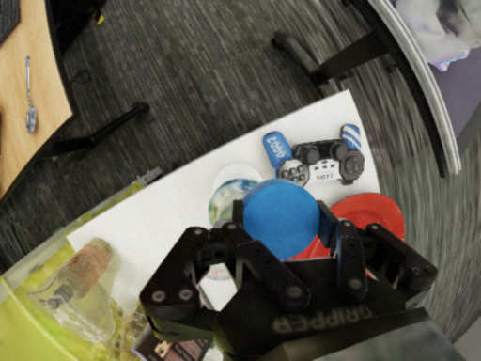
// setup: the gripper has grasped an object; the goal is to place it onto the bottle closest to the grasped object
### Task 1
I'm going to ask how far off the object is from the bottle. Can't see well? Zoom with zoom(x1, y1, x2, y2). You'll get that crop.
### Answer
zoom(180, 120, 350, 290)
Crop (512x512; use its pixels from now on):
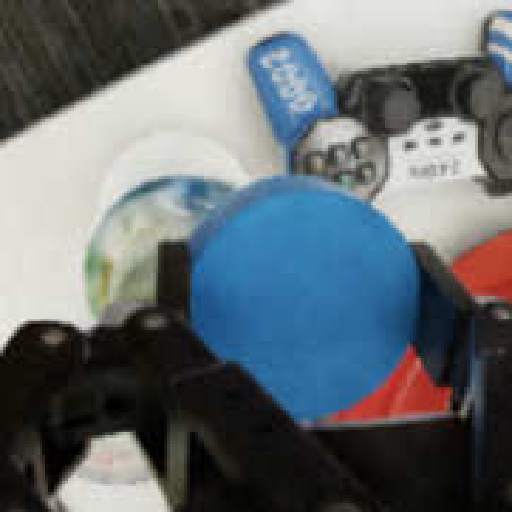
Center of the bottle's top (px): (193, 320)
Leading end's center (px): (288, 284)
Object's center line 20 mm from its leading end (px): (304, 310)
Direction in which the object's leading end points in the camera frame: [-0.03, -0.16, 0.99]
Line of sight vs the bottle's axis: 26 deg
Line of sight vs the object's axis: 21 deg
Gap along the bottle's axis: 14.6 mm
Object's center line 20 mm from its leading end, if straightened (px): (305, 316)
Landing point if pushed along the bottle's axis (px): (278, 265)

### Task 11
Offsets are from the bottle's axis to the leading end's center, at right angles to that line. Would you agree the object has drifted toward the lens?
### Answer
Yes

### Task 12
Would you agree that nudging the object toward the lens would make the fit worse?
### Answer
Yes
